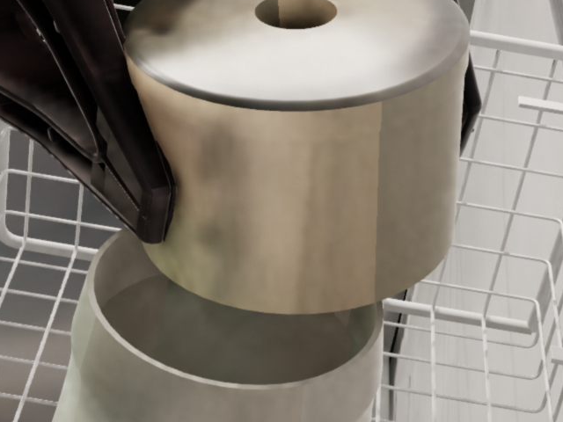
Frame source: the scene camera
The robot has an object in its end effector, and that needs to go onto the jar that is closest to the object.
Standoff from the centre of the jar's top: 7 mm

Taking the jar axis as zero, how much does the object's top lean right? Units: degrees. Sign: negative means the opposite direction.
-10

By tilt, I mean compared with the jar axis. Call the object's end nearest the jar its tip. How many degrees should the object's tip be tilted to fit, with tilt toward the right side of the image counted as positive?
-10°
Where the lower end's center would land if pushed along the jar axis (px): (290,252)
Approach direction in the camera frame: [-0.16, 0.83, 0.53]
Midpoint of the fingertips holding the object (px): (312,167)

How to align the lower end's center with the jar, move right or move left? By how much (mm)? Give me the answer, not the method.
7 mm left

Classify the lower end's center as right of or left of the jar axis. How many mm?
7 mm right
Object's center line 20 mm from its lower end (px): (296,108)
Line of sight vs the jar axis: 54°
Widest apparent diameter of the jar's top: 300 px
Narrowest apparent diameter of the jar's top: 179 px
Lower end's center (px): (297,219)
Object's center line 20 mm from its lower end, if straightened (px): (319,110)

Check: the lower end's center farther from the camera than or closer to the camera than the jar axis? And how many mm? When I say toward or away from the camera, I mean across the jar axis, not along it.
13 mm farther

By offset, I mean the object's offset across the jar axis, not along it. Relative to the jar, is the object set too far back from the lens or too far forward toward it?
Too far back from the lens, 13 mm.
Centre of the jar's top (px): (237,289)
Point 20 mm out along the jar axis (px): (257,180)
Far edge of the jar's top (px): (254,209)
